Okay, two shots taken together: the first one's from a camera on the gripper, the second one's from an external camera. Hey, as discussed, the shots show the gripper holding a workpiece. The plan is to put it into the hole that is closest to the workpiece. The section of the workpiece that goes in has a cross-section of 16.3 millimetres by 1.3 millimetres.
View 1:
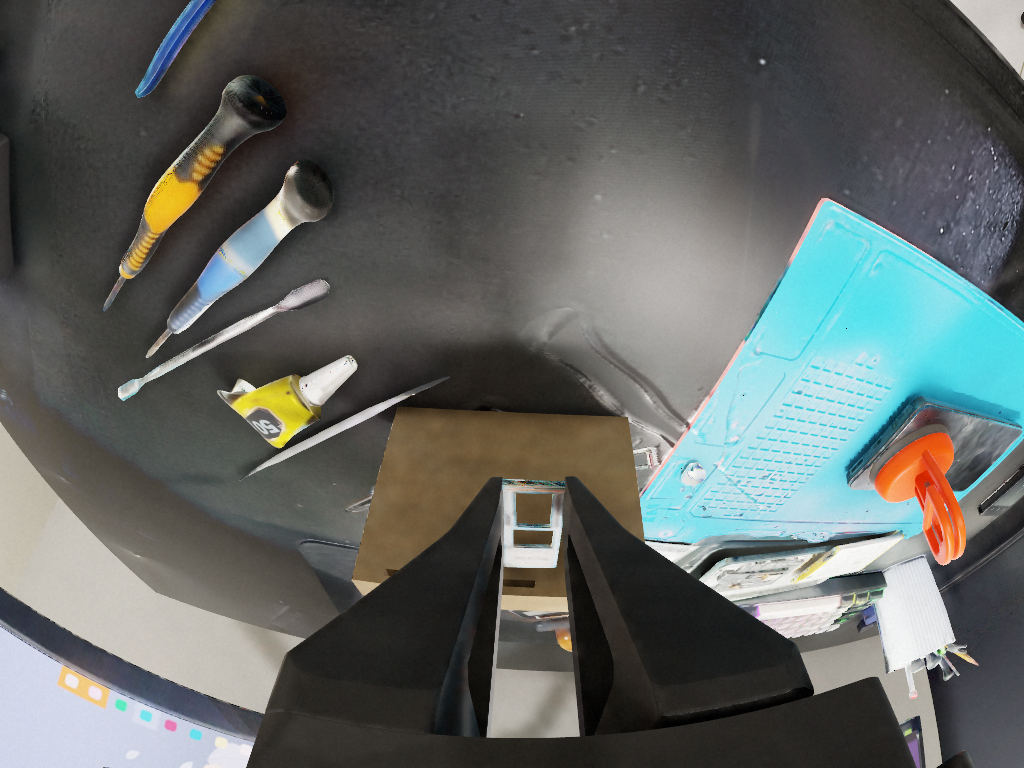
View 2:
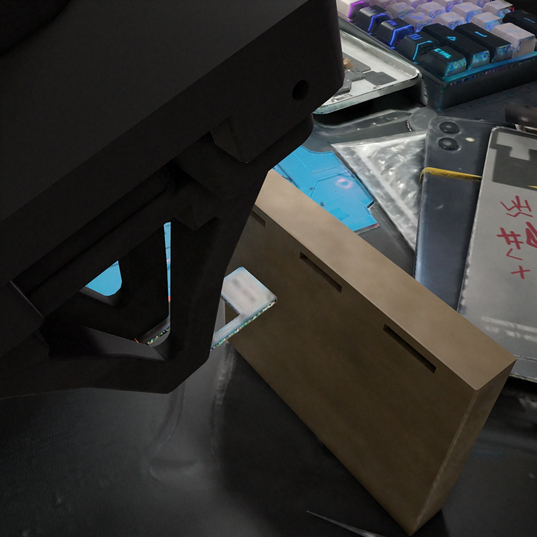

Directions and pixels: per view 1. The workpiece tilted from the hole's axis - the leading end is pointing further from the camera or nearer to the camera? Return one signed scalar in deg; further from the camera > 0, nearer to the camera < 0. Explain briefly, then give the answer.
If it were straight, the workpiece would be seen about 24° from end-on
It's seen about 33° from end-on
Its back end leans 33 - 24 = 9° further from the camera, so its leading end points nearer to the camera
So: -9
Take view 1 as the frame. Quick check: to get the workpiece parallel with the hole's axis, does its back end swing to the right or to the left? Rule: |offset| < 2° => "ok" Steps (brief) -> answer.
Leading end at (529, 566)
30 mm back along its center line: (535, 502)
If it were straight, that would be at (534, 518)
The difference has a component of 0.0 px to the right
At about 3.96 px/mm, that's 0.0 / 3.96 = 0.0 mm
Its back end leans asin(0.0 / 30) = 0° that way
So: ok
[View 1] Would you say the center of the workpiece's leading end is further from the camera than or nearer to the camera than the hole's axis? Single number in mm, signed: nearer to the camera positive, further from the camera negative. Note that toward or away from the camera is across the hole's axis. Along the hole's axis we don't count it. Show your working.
View 1: leading end at (529, 566), hole at (508, 583)
View 2: leading end at (260, 282), hole at (320, 271)
Let g be the gap along the axis, d the offset away from view 1's camera, and s the offset to the right in view 1
s ≈ 6.3 mm
In view 1 it looks 5.2 mm out along the axis: 0.37 g + 0.93 d - 0.05 s = 5.2
In view 2 it looks 15.7 mm out along the axis: 0.86 g + 0.43 d + 0.29 s = 15.7
Solving: g = 16.4 mm, d = -0.6 mm
So: 0.6
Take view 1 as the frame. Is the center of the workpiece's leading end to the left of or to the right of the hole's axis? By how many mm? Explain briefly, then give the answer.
Leading end at (529, 566), hole at (508, 583)
Gap along the axis ≈ 16.5 mm
Pushed straight in, it lands at (527, 585)
Its miss has a component of 18.8 px to the right
Scale that way ≈ 3.01 px/mm
Offset = 18.8 / 3.01 = 6.2 mm
So: 6.2 mm right
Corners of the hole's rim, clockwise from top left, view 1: (482, 577), (535, 580), (535, 587), (482, 585)
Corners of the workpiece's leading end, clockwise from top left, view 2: (243, 264), (278, 297), (278, 300), (243, 267)
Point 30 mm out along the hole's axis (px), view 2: (234, 320)
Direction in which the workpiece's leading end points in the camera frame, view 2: [0.78, -0.53, 0.33]
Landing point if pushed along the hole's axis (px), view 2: (305, 257)
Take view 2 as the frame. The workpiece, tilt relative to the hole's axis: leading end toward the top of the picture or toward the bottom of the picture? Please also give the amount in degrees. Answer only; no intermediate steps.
6° up
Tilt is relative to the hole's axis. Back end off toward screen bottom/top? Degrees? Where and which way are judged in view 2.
Toward screen bottom, 6°
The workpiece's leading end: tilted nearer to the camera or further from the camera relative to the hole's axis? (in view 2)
Nearer
